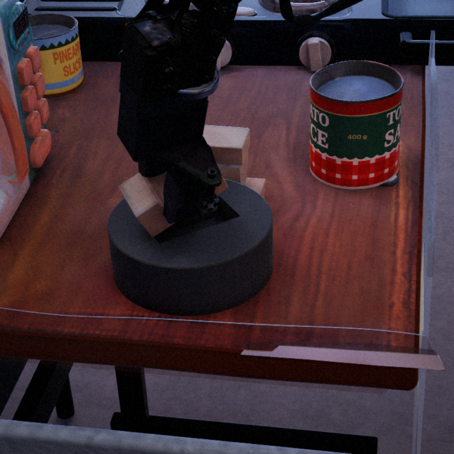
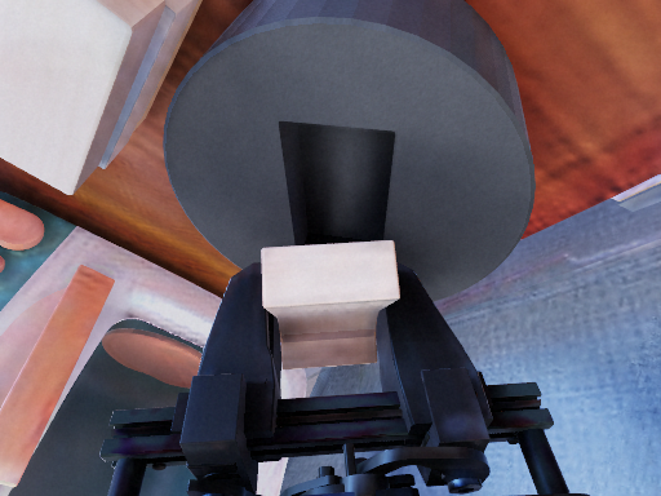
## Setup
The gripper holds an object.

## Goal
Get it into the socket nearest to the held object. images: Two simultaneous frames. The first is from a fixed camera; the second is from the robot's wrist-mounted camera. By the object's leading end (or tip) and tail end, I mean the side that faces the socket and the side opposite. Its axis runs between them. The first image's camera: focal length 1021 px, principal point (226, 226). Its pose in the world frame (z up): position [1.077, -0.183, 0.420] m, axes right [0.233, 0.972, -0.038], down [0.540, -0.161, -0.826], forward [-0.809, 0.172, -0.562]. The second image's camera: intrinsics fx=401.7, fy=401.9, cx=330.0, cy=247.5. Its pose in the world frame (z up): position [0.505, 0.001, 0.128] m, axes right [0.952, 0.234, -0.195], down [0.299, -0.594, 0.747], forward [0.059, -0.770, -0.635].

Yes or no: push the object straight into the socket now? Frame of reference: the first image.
No. Tilt the object's tail end 18° right and 25° away from the camera, pivoting on its leading end. Roll it 5° counterclockwise, as seen from its tail end. Shift the object 4.8 mm right and 2.2 mm away from the camera. Then slide it straight in.
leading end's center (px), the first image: (181, 197)
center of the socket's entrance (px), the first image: (190, 218)
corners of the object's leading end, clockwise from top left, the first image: (134, 207), (209, 157), (229, 187), (152, 238)
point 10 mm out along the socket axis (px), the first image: (189, 206)
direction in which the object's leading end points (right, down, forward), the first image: [0.32, 0.47, 0.83]
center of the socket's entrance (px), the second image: (336, 211)
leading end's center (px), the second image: (325, 268)
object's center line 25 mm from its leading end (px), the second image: (331, 357)
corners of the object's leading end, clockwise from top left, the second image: (260, 247), (394, 239), (363, 281), (282, 287)
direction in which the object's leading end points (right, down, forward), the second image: [-0.07, -0.97, 0.24]
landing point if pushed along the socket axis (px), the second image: (337, 223)
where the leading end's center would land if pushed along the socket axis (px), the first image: (183, 221)
